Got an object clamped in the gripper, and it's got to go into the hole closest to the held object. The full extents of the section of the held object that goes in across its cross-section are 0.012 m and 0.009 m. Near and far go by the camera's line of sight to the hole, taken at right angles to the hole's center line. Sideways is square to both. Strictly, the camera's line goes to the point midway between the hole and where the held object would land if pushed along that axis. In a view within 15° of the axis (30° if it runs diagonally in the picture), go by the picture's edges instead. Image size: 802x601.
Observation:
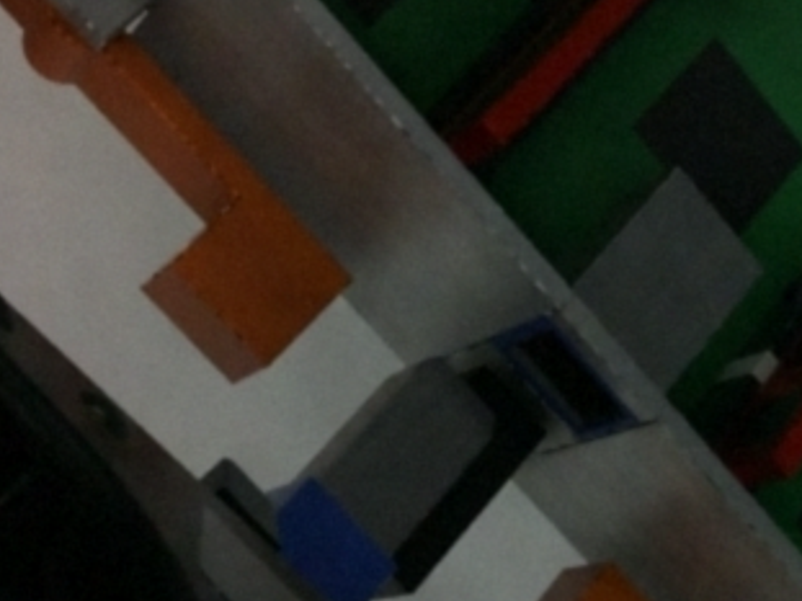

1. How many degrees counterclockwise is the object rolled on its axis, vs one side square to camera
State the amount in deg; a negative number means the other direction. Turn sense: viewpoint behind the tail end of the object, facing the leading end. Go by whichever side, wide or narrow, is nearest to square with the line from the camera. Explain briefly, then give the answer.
Across its leading end, its midline runs from (423, 355) to (484, 424)
Square to the camera, that would run from (418, 359) to (489, 422)
So it's rolled about 14° clockwise
Answer: -14

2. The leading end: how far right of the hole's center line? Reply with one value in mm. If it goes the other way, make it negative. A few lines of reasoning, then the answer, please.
Leading end at (454, 390), hole at (564, 381)
Gap along the axis ≈ 8.6 mm
Pushed straight in, it lands at (497, 342)
Its miss has a component of 76.2 px left
Scale that way ≈ 8.48 px/mm
Offset = 76.2 / 8.48 = 9.0 mm
Answer: -9.0

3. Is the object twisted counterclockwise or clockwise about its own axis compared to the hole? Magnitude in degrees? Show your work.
Across its leading end, its midline runs from (423, 355) to (484, 424)
Matched to the hole, that would run from (422, 356) to (484, 424)
So it's rolled about 1° clockwise
Answer: 1 deg clockwise

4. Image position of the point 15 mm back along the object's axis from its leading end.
(376, 478)

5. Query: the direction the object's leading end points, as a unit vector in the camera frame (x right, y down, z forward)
[0.55, -0.68, 0.48]
